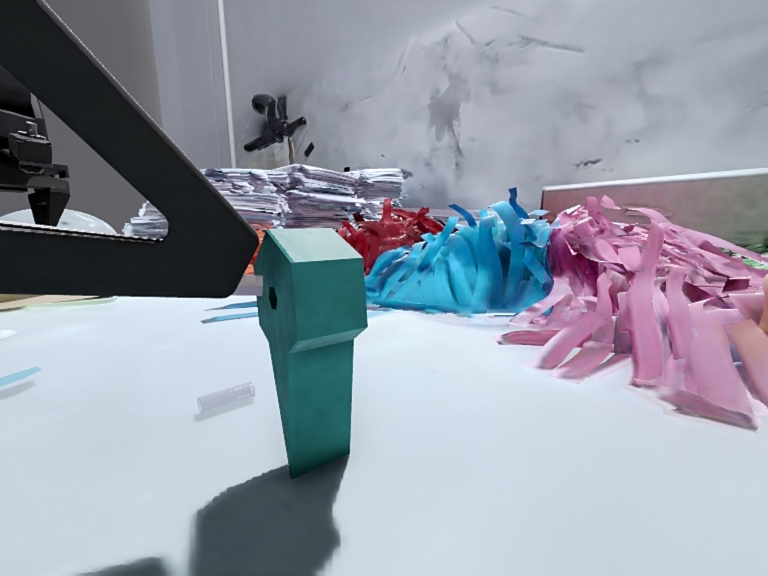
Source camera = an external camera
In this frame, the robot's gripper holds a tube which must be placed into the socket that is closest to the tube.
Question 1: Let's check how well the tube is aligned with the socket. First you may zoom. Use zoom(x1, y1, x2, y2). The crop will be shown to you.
zoom(210, 240, 310, 340)
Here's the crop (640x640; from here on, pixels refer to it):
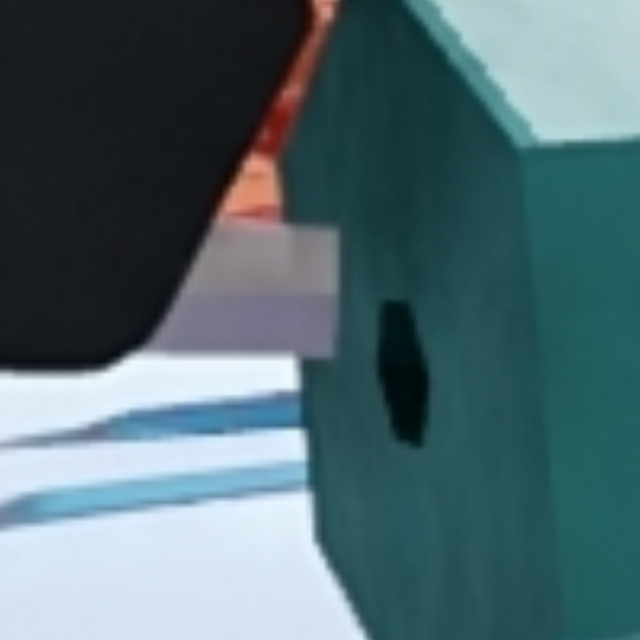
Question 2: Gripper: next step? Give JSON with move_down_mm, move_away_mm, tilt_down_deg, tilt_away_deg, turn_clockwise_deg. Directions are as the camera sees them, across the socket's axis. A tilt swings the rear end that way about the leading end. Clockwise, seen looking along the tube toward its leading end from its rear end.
{"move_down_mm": 3.1, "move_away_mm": 1.0, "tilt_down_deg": 8, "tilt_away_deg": -12, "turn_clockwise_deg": 0}
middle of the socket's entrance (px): (402, 373)
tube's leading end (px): (333, 291)
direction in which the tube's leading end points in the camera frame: [0.92, 0.02, 0.39]
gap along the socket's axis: 2 mm
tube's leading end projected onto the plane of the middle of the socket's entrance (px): (400, 284)
